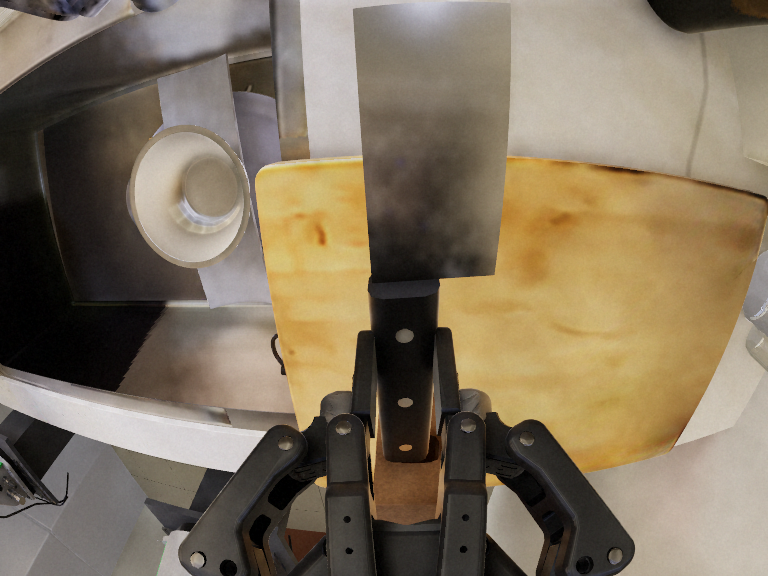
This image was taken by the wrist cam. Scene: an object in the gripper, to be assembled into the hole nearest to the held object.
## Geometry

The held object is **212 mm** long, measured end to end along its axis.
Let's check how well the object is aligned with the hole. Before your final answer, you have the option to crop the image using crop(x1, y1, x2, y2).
crop(260, 260, 500, 500)
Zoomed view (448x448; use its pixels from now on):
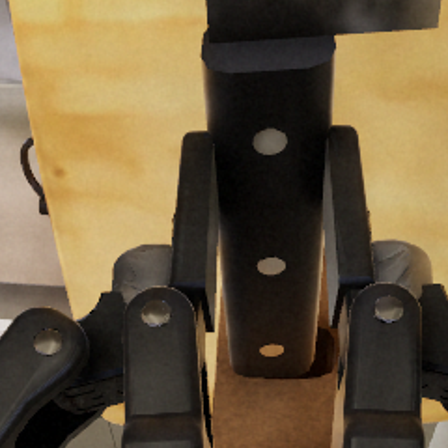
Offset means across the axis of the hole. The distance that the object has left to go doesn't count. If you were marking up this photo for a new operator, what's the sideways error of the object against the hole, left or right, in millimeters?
Left, 6.2 mm
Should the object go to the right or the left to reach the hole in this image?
The right
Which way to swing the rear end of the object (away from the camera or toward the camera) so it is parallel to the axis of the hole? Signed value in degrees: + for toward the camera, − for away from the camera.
-9
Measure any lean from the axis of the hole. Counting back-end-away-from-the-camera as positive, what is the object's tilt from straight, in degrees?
-9 degrees
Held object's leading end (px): [271, 350]
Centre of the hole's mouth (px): [291, 352]
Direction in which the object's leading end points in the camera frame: [0.06, 0.83, 0.56]
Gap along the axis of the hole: 1.5 mm
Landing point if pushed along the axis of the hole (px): [271, 353]
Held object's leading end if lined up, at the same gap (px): [291, 349]
